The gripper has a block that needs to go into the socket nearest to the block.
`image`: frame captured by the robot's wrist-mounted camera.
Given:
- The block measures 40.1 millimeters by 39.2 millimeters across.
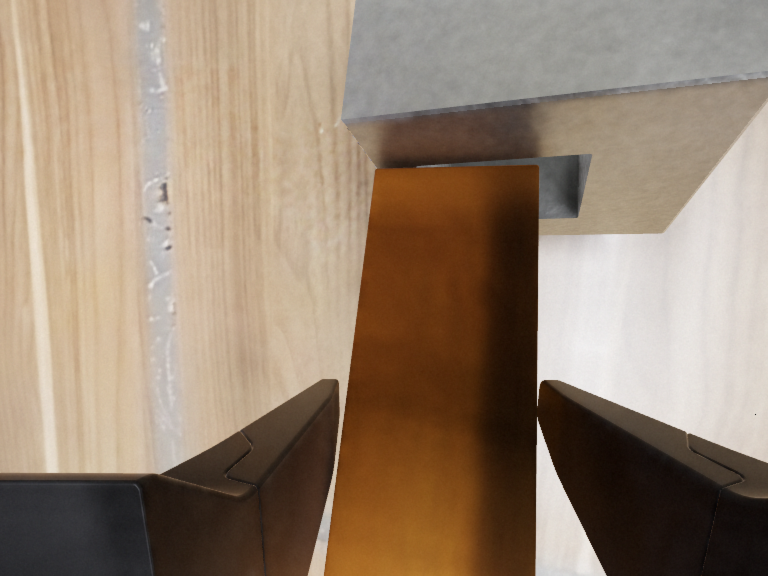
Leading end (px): (458, 202)
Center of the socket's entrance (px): (504, 194)
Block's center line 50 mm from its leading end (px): (446, 379)
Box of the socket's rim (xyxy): [415, 153, 592, 221]
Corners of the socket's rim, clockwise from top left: (415, 166), (592, 153), (578, 218), (446, 221)
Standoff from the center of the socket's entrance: 3 mm
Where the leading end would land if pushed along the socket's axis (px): (458, 193)
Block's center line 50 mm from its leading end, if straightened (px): (446, 380)
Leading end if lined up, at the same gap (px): (504, 204)
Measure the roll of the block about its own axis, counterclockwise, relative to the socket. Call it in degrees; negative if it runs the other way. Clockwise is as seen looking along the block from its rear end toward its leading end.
-6
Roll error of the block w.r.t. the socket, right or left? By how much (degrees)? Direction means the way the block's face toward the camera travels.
Right, 6 deg
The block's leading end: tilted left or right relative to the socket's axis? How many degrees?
0 deg
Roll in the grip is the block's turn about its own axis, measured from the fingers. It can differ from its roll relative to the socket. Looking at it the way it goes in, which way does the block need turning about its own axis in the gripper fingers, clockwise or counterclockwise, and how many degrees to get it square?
12° clockwise
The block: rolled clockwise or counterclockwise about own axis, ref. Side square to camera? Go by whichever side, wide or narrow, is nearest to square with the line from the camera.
Counterclockwise
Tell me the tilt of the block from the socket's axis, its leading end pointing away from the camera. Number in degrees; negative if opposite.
5
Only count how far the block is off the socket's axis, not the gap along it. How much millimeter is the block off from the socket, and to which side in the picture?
13 mm to the left
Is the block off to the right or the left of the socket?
It's off to the left.
